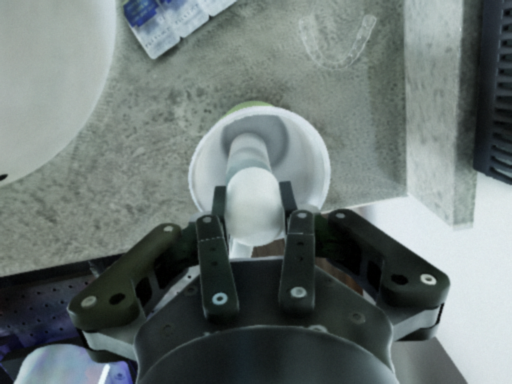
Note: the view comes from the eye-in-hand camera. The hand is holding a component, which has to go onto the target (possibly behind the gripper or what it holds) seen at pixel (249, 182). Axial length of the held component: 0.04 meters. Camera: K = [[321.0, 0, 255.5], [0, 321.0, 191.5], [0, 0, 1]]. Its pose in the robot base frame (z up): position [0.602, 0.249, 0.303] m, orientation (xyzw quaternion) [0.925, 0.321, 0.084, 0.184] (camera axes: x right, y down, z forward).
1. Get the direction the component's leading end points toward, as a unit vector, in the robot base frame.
[-0.04, 0.04, -1.00]
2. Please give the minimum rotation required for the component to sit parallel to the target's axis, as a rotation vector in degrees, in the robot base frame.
[-2, -2, 0]
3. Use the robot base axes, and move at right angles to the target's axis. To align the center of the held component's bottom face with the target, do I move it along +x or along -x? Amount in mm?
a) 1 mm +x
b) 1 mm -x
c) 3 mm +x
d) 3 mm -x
b
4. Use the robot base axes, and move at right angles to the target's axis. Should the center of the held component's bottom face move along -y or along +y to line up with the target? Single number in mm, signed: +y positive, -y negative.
-2
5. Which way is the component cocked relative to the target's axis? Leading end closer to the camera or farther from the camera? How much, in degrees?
3 degrees closer
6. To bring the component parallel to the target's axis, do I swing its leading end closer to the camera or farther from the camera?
farther
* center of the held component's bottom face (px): (253, 191)
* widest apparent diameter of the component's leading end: 52 px
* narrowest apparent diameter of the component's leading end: 46 px
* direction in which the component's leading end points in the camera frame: [-0.04, -0.45, 0.89]
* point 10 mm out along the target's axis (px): (249, 187)
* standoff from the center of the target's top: 18 mm
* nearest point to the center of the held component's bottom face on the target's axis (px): (250, 191)
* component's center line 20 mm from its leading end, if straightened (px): (254, 203)
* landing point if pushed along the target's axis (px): (252, 181)
